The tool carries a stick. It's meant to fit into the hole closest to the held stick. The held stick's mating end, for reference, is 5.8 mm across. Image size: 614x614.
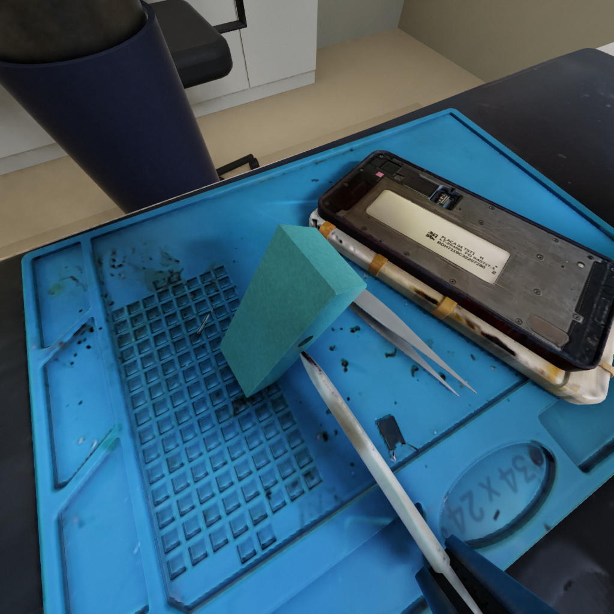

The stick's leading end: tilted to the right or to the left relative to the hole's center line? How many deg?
right, 1°
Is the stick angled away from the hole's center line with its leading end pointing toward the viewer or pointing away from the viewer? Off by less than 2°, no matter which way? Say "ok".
toward
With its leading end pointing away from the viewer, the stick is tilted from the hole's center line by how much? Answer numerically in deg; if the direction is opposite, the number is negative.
-7
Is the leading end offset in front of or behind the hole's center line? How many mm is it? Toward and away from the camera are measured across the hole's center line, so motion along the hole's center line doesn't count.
behind, 9 mm
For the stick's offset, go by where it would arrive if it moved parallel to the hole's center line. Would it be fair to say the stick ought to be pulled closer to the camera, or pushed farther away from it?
pulled
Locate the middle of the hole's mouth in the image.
(305, 341)
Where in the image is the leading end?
(301, 352)
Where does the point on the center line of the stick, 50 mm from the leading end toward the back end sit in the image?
(384, 476)
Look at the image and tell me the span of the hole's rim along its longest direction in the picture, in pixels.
19 px
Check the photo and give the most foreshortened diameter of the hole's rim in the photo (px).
4 px
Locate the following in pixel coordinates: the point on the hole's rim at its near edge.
(304, 339)
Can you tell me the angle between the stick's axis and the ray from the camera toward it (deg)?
87°
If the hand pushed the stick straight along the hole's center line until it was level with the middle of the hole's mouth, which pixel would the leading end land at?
(300, 350)
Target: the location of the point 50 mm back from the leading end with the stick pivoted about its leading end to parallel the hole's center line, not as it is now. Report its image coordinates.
(392, 483)
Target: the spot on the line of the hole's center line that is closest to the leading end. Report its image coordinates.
(306, 342)
